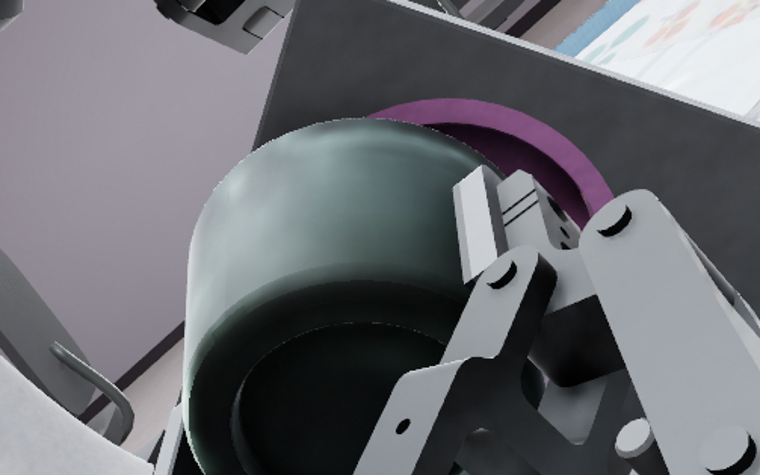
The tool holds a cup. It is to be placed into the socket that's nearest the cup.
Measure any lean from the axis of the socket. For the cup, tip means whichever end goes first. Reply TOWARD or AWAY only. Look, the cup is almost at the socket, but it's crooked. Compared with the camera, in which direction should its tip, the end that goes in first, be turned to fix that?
AWAY

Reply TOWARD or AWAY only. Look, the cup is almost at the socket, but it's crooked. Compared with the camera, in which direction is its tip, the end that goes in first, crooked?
TOWARD

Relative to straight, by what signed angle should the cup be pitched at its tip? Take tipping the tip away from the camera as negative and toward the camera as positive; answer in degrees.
-14°

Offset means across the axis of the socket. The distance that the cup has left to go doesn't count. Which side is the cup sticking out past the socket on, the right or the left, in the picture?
left

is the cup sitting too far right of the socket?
no

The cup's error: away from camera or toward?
Toward the camera.
